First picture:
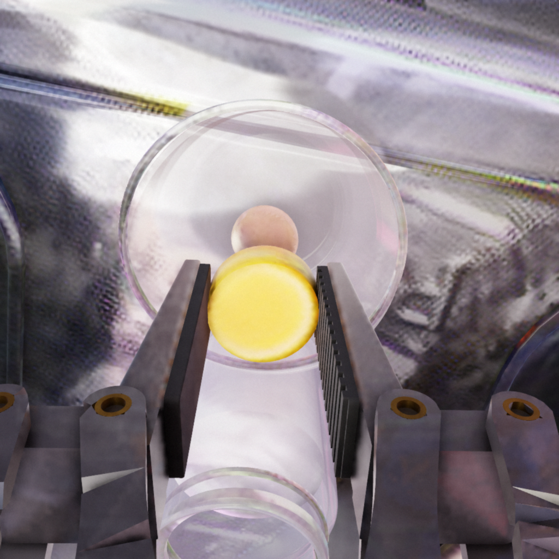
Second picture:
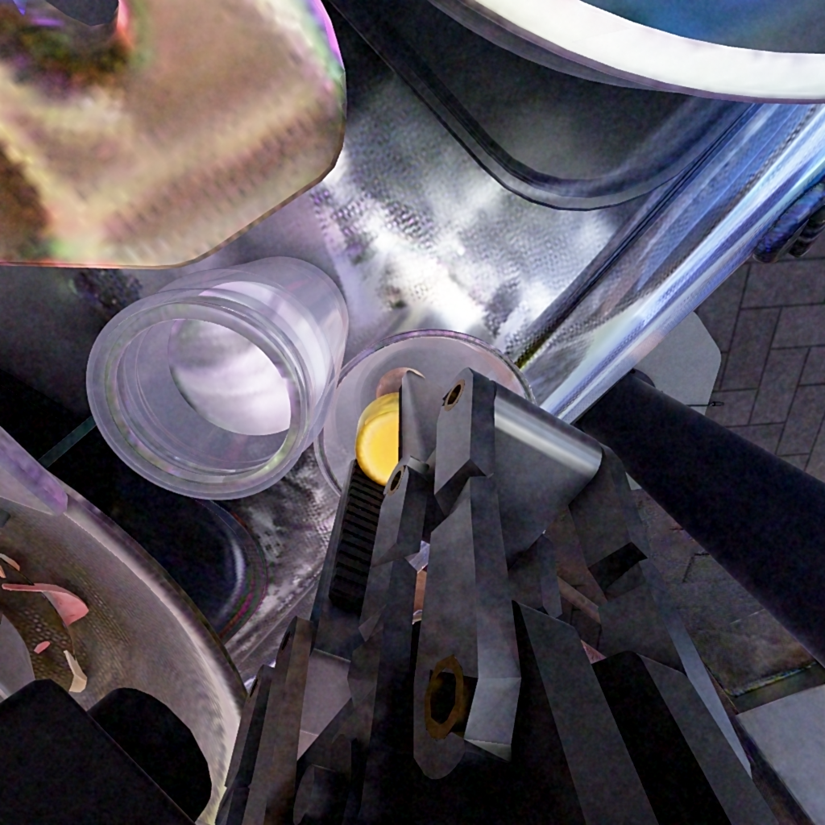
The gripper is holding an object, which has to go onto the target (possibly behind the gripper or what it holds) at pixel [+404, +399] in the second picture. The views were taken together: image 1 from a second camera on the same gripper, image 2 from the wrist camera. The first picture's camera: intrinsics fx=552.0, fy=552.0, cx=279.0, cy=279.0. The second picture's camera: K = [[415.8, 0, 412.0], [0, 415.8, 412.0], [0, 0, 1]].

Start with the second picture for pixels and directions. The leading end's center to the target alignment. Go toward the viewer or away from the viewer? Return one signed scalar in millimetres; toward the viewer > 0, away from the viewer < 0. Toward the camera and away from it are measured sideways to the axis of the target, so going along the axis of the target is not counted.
0
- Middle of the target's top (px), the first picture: (264, 247)
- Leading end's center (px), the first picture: (263, 293)
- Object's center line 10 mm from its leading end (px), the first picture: (262, 307)
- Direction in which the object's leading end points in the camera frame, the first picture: [0.00, -0.38, 0.93]
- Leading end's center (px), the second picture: (399, 431)
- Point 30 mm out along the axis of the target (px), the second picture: (407, 428)
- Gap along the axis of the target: 32 mm
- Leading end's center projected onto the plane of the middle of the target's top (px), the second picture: (397, 400)
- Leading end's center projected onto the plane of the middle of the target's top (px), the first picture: (268, 253)
